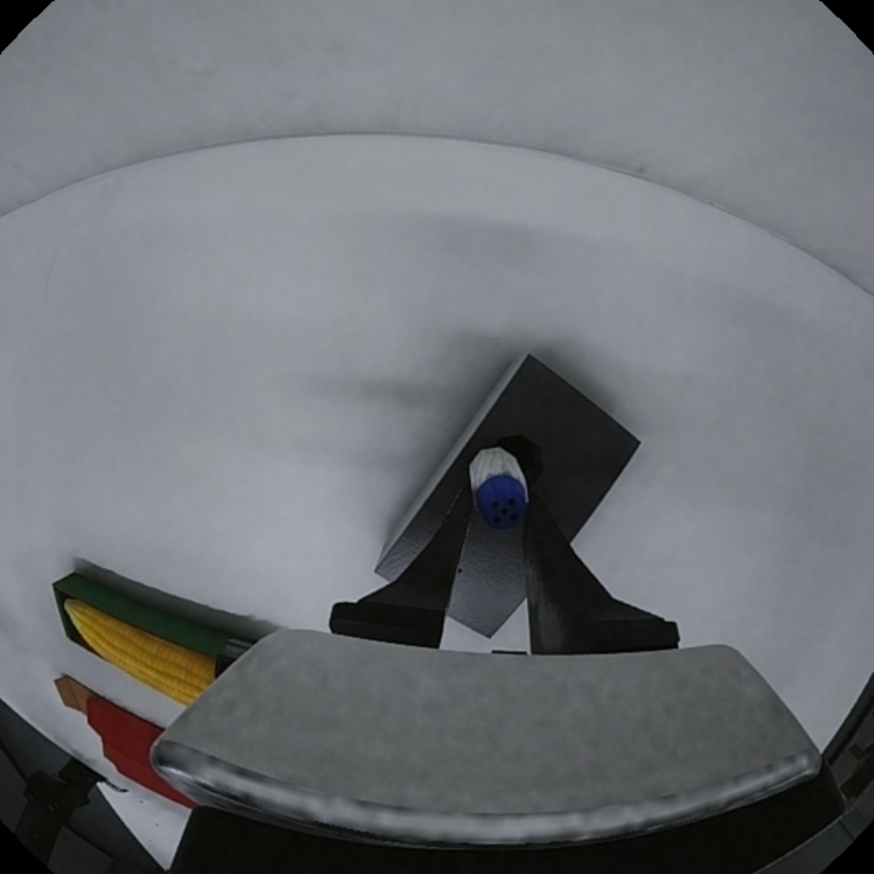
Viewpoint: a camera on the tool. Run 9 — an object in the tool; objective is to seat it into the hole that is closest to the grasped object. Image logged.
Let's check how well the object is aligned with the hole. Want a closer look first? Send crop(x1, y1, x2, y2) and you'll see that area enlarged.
crop(400, 400, 560, 560)
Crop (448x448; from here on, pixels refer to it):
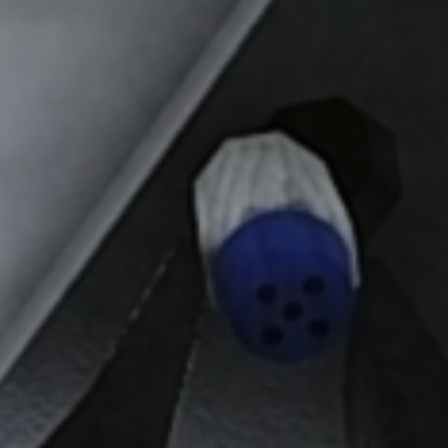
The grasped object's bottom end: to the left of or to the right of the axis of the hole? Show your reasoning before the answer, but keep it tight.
Leading end at [261, 194], hole at [322, 179]
Gap along the axis ≈ 1.6 mm
Pushed straight in, it lands at [260, 192]
Its miss has a component of 61.9 px to the left
Scale that way ≈ 5.68 px/mm
Offset = 61.9 / 5.68 = 10.9 mm
Answer: Left
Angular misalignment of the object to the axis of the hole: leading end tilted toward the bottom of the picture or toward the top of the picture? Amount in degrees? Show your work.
Leading end at [261, 194]
30 mm back along its center line: [280, 263]
If it were straight, that would be at [287, 235]
The difference has a component of 29.2 px toward the bottom of the picture
At about 6.63 px/mm, that's 29.2 / 6.63 = 4.4 mm
Its rear end leans asin(4.4 / 30) = 8° that way, so its leading end points toward the top of the picture
Answer: Up, 8°
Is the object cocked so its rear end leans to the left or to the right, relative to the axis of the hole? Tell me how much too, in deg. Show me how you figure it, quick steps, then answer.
Leading end at [261, 194]
30 mm back along its center line: [280, 263]
If it were straight, that would be at [287, 235]
The difference has a component of 6.2 px to the left
At about 6.75 px/mm, that's 6.2 / 6.75 = 0.9 mm
Its rear end leans asin(0.9 / 30) = 2° that way, so its leading end points to the right
Answer: Left, 2°
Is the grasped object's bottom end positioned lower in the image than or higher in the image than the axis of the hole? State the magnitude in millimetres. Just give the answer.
Lower, 2.2 mm
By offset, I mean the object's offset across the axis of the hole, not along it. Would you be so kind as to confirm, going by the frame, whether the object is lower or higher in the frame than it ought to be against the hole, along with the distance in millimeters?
Lower, 2.2 mm
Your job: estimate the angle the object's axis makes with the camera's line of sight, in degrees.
21°
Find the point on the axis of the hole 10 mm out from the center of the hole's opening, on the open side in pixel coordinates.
[333, 190]
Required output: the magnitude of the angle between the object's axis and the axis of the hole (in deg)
9°
